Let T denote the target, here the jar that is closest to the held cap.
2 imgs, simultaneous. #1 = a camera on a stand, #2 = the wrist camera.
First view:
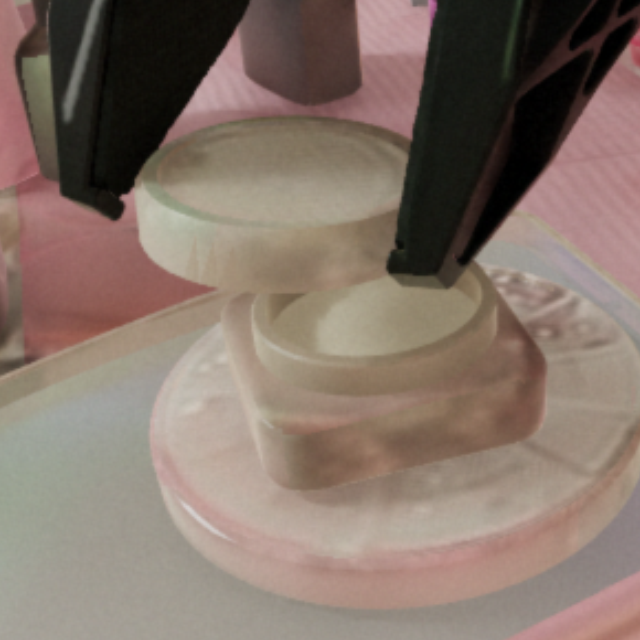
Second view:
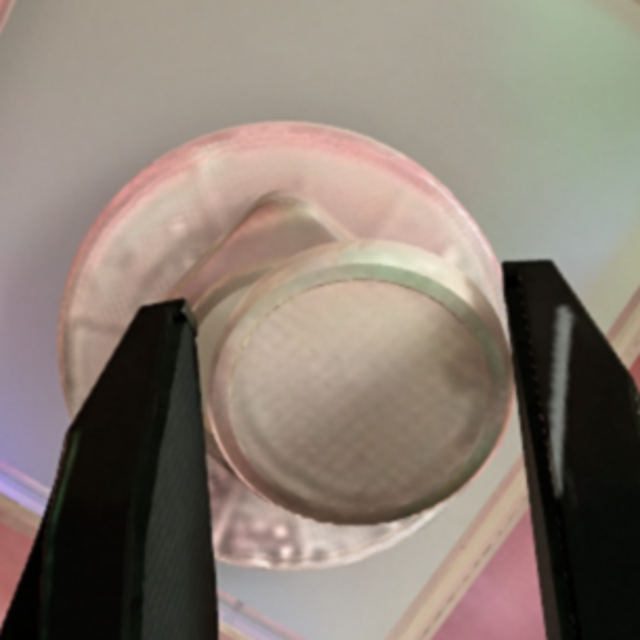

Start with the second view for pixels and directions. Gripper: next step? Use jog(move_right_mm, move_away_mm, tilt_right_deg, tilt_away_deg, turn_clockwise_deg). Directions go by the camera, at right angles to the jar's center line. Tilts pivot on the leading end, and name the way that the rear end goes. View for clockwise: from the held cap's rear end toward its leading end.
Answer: jog(-8.1, 1.6, 5, -4, 0)
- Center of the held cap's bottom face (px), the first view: [288, 222]
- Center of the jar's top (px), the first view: [371, 298]
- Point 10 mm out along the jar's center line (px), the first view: [362, 215]
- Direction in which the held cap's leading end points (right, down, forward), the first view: [-0.07, 0.73, 0.68]
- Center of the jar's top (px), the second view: [286, 370]
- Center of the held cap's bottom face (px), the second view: [360, 376]
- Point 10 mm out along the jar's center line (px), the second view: [285, 399]
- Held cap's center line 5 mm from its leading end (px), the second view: [359, 394]
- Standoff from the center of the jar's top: 9 mm
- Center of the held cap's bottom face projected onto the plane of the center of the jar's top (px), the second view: [356, 352]
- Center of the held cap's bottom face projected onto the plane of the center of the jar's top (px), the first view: [298, 293]
